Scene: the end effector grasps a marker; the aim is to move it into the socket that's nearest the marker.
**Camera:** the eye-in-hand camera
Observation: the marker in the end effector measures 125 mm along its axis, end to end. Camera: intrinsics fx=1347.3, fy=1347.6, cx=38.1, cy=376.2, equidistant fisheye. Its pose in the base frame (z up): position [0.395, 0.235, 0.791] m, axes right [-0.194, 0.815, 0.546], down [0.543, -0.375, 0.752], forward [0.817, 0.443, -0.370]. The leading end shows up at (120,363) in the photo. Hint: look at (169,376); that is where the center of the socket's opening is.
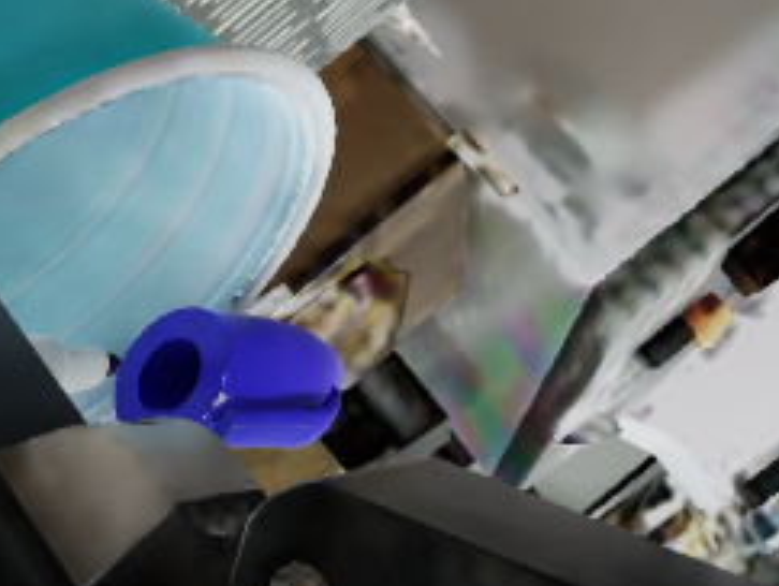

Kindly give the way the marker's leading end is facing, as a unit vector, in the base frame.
[0.54, 0.84, -0.08]
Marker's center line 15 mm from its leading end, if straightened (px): (56,361)
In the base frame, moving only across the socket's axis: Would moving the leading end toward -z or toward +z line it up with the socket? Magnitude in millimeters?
+z, 2 mm
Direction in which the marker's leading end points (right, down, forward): [0.53, -0.08, 0.84]
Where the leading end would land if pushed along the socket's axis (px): (158,364)
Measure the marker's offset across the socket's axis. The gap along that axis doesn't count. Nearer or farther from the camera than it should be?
farther
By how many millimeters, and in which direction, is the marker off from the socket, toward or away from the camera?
2 mm away from the camera
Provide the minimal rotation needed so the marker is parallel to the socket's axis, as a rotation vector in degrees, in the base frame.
[6, -4, 0]
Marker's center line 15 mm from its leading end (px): (64,371)
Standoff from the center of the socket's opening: 10 mm
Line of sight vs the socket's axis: 31°
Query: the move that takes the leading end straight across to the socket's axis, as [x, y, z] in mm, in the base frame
[-0.3, 0.1, 2.5]
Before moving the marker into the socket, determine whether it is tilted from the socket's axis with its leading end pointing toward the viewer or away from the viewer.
Away
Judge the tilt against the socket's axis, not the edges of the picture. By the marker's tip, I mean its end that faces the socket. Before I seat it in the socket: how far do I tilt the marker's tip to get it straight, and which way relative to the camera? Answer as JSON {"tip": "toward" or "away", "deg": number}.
{"tip": "toward", "deg": 4}
